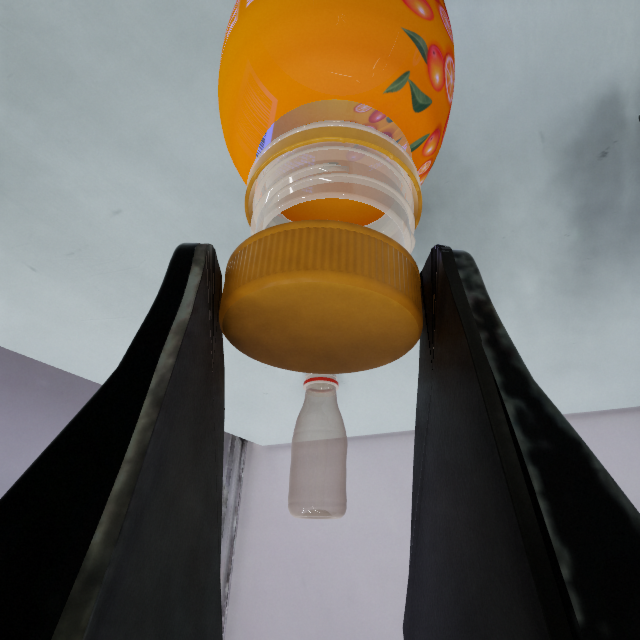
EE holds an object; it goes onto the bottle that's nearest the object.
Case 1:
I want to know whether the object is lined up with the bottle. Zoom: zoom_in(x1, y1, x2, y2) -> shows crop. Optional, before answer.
zoom_in(150, 140, 440, 430)
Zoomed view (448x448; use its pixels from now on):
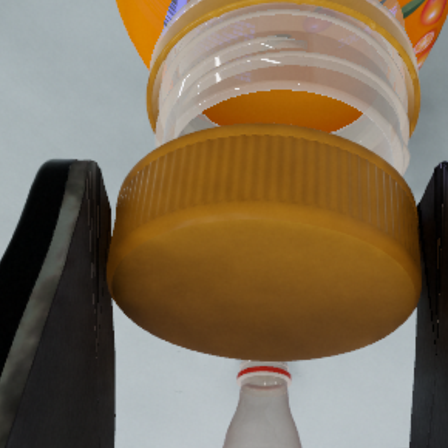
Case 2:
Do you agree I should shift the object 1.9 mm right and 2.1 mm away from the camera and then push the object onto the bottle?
Not yet. That move goes the wrong way. Move the object 1.9 mm right and 2.1 mm toward the camera. Then guide it straight on.
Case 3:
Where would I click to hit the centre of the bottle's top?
(281, 177)
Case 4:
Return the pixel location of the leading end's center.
(266, 228)
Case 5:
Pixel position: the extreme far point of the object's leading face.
(266, 296)
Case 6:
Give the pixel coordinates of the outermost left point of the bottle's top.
(160, 175)
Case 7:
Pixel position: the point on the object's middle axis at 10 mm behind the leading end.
(263, 293)
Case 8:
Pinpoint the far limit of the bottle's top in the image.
(279, 245)
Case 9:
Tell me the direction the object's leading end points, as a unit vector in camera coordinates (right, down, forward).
[0.04, -0.87, 0.50]
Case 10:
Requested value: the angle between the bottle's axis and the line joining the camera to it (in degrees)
50 degrees
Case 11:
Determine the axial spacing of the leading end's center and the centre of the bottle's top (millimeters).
7.1 mm
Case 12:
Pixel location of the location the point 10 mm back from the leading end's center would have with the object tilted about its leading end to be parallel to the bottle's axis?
(264, 292)
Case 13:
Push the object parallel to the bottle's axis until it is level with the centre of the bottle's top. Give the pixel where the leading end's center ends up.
(267, 186)
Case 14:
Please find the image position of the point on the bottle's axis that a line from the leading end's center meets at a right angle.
(281, 219)
